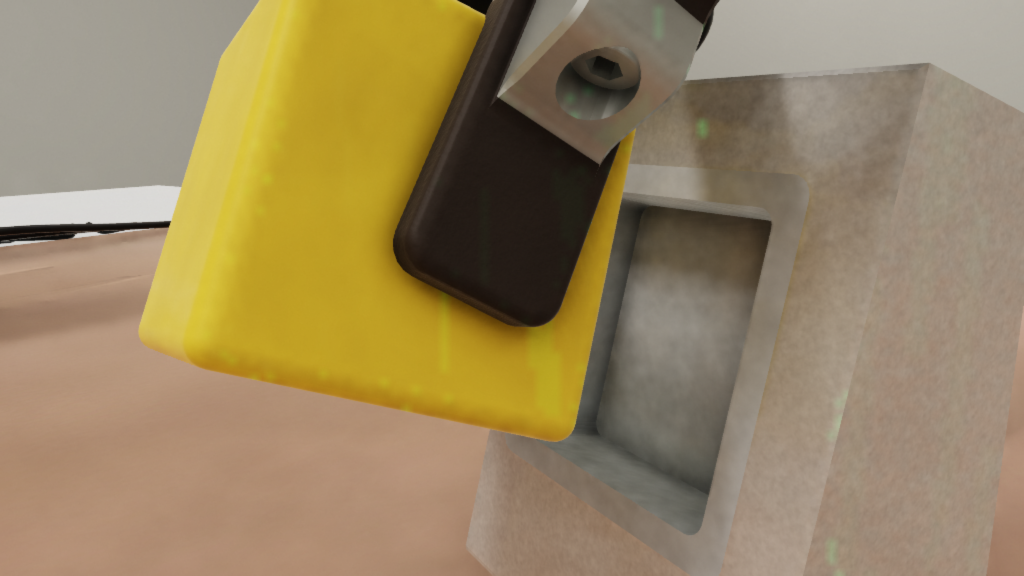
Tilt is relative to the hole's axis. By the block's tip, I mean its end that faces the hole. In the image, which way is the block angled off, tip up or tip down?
Tip down
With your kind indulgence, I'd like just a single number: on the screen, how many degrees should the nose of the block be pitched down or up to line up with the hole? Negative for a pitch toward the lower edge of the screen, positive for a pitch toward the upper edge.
+8°
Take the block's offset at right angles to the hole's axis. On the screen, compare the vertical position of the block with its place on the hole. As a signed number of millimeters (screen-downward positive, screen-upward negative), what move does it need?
+8.7 mm
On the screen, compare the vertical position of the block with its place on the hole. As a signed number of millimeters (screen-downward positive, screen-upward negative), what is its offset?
-8.7 mm
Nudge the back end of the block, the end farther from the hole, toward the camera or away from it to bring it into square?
Toward the camera
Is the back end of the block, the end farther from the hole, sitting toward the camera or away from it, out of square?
Away from it
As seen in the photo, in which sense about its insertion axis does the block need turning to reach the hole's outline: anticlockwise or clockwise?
clockwise
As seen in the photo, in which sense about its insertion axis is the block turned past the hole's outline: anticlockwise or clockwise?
anticlockwise
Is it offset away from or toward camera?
Away
